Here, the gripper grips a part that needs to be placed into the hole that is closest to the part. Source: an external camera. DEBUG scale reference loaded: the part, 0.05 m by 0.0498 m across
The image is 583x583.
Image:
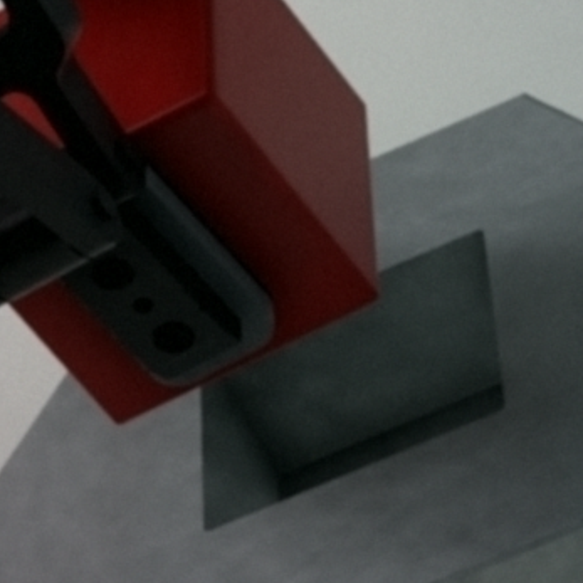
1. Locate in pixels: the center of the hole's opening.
(346, 376)

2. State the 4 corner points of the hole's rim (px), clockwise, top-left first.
(199, 347), (483, 227), (505, 408), (203, 533)

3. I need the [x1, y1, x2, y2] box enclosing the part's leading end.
[117, 104, 382, 430]

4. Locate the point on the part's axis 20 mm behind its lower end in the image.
(178, 185)

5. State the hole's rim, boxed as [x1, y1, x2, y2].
[199, 227, 505, 533]

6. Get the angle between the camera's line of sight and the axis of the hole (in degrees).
58.5

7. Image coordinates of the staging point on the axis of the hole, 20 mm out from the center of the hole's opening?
(293, 285)

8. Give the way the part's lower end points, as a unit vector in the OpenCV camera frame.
[0.50, 0.63, 0.59]

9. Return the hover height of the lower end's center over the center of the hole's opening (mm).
20.1

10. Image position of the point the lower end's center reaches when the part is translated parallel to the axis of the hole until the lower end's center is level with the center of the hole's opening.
(299, 356)

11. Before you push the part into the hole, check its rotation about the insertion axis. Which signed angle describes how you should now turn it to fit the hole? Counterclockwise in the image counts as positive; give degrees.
+3.7°

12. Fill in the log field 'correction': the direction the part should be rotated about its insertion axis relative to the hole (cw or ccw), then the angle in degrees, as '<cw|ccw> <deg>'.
ccw 3.7

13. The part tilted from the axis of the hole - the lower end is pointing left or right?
Right

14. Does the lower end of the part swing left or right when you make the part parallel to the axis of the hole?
Left

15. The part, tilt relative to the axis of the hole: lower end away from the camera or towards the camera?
Away

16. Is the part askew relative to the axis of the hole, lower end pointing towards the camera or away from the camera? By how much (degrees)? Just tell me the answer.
4.8° away

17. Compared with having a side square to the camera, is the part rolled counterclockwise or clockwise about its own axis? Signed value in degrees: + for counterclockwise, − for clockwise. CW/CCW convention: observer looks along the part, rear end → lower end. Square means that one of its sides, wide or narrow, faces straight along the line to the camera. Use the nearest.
-23.6

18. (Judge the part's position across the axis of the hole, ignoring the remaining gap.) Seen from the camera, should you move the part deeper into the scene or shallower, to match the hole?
Shallower

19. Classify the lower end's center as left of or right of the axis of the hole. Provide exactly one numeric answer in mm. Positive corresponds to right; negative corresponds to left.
-5.0

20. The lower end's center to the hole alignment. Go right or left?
Right
